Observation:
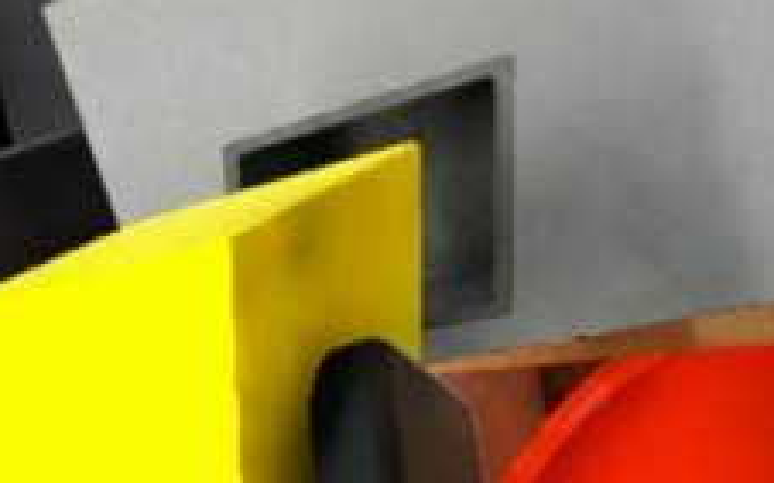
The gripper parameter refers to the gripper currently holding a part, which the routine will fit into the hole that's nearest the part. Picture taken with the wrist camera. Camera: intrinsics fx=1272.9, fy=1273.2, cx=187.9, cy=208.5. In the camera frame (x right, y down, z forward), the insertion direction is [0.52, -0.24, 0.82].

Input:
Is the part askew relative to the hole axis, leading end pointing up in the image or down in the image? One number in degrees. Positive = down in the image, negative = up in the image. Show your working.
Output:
Leading end at (272, 304)
30 mm back along its center line: (128, 398)
If it were straight, that would be at (128, 398)
The difference has a component of 0.0 px up in the image
At about 9.42 px/mm, that's 0.0 / 9.42 = 0.0 mm
Its rear end leans asin(0.0 / 30) = 0° that way
So: 0
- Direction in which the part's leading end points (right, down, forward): [0.52, -0.24, 0.82]
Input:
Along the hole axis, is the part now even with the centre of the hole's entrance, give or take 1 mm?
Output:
No
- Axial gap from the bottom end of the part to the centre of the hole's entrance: 32.8 mm
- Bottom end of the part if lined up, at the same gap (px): (245, 296)
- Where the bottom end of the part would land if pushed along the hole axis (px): (384, 231)
